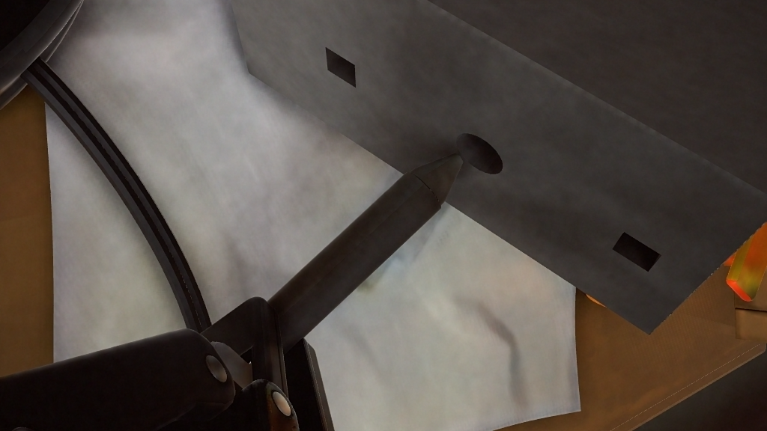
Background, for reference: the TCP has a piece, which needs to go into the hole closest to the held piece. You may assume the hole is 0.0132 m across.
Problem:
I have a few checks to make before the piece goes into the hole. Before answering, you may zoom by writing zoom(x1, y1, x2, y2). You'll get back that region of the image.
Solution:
zoom(300, 70, 560, 330)
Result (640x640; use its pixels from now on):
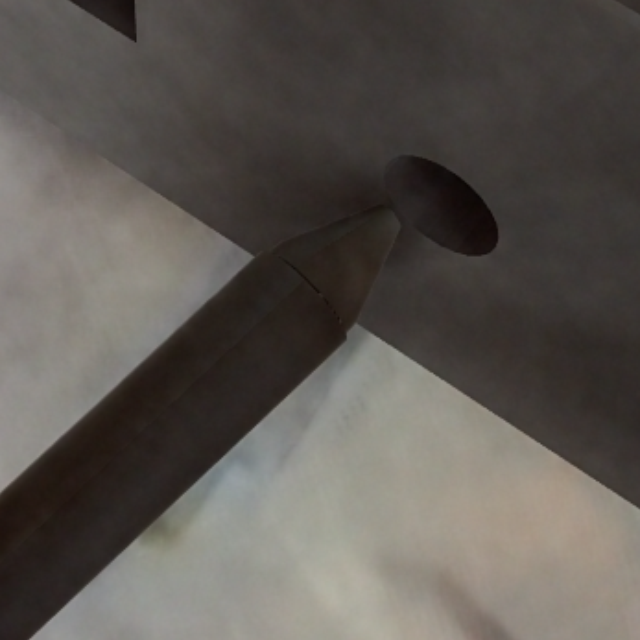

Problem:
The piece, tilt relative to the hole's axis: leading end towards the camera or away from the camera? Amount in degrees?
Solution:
13° towards

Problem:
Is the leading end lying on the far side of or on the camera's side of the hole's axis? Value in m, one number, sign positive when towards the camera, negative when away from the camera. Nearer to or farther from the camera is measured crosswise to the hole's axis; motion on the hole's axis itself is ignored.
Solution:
-0.0042

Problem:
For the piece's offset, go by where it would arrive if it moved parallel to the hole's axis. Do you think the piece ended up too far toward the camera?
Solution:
No

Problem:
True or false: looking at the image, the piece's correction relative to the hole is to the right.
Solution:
True

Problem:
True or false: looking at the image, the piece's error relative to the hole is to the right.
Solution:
False

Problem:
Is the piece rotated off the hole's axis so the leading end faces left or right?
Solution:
Right

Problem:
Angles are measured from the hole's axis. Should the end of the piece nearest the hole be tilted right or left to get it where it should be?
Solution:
left
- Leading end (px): [393, 212]
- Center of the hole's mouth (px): [440, 206]
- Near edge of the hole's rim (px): [463, 179]
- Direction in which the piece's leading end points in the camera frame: [0.72, -0.67, 0.14]
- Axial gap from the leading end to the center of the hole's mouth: 0.0015 m
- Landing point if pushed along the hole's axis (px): [401, 201]
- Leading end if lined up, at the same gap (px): [431, 217]
